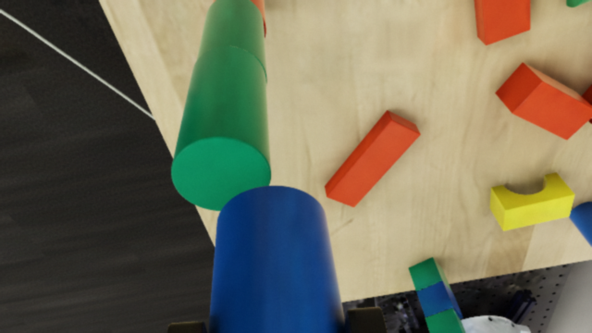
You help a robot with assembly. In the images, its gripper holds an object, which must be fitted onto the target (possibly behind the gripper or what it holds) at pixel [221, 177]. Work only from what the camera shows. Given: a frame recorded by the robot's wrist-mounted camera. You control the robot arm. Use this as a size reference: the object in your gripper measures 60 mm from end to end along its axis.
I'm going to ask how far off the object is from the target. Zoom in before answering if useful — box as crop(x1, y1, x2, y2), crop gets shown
crop(110, 33, 410, 333)
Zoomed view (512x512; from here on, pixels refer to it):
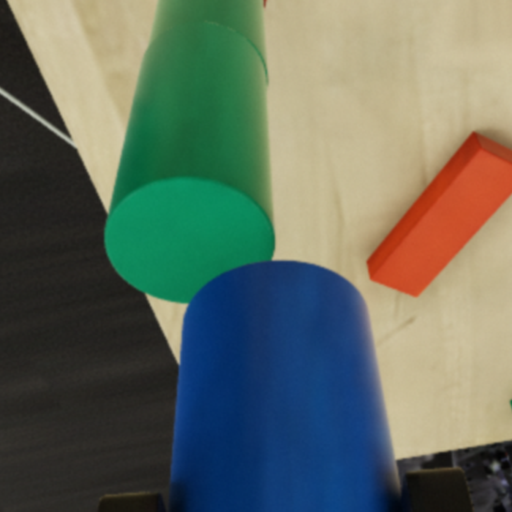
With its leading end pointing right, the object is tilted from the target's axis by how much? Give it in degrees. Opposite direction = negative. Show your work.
Leading end at [277, 325]
20 mm back along its center line: [282, 435]
If it were straight, that would be at [283, 434]
The difference has a component of 0.6 px left
At about 7.27 px/mm, that's 0.6 / 7.27 = 0.1 mm
Its back end leans asin(0.1 / 20) = 0° that way
Answer: 0
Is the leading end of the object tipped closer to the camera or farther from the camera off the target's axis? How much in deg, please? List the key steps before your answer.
If it were straight, the object would be seen about 48° from end-on
It's seen about 48° from end-on
Its back end leans 48 - 48 = 0°
Answer: 0°
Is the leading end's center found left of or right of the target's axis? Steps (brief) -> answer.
Leading end at [277, 325], target at [191, 246]
Gap along the axis ≈ 18.0 mm
Pushed straight on, it lands at [272, 249]
Its miss has a component of 81.6 px right
Scale that way ≈ 5.75 px/mm
Offset = 81.6 / 5.75 = 14.2 mm
Answer: Right
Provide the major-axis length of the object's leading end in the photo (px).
187 px
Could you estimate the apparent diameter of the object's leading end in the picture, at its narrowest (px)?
125 px
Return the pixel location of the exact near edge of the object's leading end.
[281, 257]
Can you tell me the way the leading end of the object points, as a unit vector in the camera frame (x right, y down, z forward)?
[-0.08, -0.65, 0.75]
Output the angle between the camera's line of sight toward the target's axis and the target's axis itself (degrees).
42°
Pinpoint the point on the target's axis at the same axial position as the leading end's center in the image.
[185, 323]
